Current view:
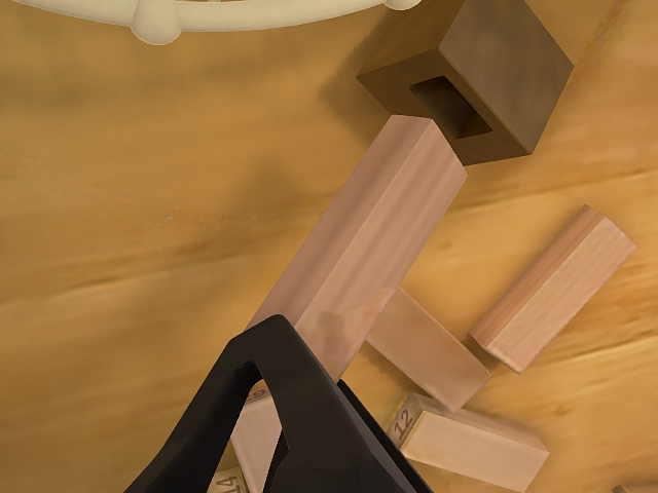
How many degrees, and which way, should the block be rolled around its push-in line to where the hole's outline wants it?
14° counterclockwise.
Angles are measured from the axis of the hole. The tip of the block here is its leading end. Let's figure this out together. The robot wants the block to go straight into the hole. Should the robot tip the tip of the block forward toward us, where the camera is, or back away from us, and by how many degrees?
Back away from us, 5 degrees.
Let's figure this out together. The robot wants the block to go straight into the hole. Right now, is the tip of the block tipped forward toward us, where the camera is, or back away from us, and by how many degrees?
Forward toward us, 5 degrees.
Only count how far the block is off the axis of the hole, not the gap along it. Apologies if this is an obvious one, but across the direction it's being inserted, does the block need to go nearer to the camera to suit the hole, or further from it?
further
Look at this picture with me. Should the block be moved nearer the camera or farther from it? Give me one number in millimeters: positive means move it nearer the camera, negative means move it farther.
-15.9 mm
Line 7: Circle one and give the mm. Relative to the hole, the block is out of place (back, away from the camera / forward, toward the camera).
Forward, toward the camera, 15.9 mm
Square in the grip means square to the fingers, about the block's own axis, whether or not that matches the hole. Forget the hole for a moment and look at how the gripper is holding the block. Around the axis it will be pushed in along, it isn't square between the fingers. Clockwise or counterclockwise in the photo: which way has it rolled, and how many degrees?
clockwise, 8 degrees
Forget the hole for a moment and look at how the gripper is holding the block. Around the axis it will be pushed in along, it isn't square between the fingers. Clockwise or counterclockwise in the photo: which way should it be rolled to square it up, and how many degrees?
counterclockwise, 8 degrees
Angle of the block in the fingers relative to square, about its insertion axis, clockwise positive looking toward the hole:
+8°
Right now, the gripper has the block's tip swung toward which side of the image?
Right
